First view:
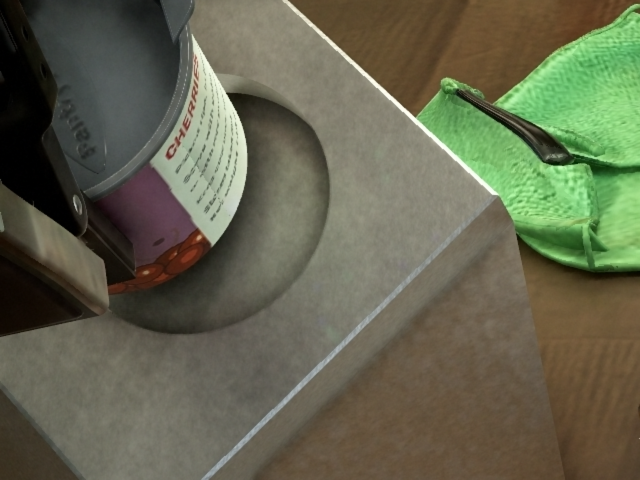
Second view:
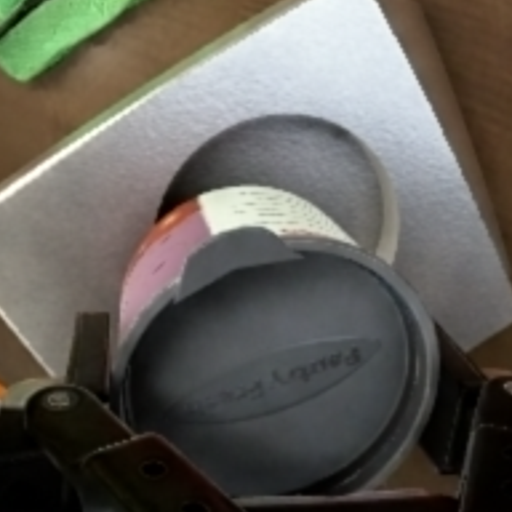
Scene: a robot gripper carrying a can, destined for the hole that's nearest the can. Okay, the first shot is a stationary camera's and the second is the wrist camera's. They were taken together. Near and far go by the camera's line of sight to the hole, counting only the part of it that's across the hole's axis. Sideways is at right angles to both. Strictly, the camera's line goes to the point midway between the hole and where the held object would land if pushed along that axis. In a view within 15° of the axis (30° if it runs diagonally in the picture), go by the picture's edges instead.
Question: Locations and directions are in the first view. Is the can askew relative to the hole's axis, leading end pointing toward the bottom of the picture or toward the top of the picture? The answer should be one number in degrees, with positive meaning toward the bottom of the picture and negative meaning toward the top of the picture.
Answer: 1.4
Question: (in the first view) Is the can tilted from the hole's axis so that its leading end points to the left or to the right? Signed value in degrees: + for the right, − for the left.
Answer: -0.5
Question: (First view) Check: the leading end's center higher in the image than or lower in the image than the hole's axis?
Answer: higher
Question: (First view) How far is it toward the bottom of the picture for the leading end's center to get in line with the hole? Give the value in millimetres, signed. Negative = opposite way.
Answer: 7.8
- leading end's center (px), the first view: (123, 173)
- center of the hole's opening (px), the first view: (194, 201)
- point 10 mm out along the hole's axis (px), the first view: (180, 186)
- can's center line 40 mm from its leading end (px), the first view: (60, 103)
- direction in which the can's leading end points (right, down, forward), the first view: [0.26, 0.35, 0.90]
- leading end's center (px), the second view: (240, 300)
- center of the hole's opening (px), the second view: (280, 240)
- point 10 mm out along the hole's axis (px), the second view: (290, 253)
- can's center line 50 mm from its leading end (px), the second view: (279, 399)
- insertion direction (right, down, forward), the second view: [-0.08, -0.42, 0.90]
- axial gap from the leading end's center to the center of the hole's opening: 2.9 mm
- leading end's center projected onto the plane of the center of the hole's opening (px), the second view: (238, 296)
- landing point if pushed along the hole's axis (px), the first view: (128, 177)
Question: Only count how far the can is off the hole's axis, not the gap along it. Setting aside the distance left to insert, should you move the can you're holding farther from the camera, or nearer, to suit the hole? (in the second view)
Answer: Nearer
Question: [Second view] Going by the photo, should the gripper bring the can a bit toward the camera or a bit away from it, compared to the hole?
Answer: A bit toward the camera, 8.0 mm.
